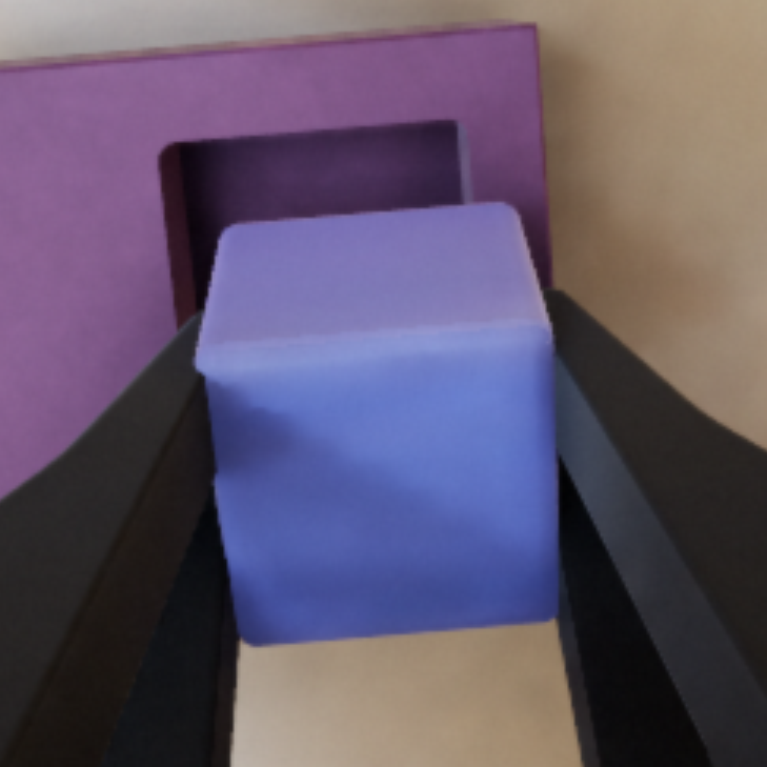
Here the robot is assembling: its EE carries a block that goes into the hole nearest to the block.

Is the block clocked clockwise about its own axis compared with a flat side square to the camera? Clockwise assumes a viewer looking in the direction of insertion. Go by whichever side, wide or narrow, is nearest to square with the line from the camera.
No
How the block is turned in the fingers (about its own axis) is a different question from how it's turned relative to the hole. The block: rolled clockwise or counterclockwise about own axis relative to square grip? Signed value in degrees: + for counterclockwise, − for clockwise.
1
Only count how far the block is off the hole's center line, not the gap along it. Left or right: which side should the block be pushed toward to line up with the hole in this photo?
left
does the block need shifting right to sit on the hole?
no
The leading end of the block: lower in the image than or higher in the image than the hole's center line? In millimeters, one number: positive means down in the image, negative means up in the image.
4.2
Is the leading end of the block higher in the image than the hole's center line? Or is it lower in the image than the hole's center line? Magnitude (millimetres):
4.2 mm lower
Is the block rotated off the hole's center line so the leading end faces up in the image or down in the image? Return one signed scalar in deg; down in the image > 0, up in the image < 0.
-15
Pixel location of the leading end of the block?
(380, 344)
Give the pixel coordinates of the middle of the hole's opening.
(326, 290)
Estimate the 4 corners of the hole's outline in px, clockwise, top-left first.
(155, 143), (466, 117), (489, 431), (191, 457)
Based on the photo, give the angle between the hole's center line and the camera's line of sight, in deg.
13
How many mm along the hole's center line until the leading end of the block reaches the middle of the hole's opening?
Can't tell exactly from nearly end-on: about 3 to 18 mm. A look from the side would help.
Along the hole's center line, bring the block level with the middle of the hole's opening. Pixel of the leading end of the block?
(379, 329)
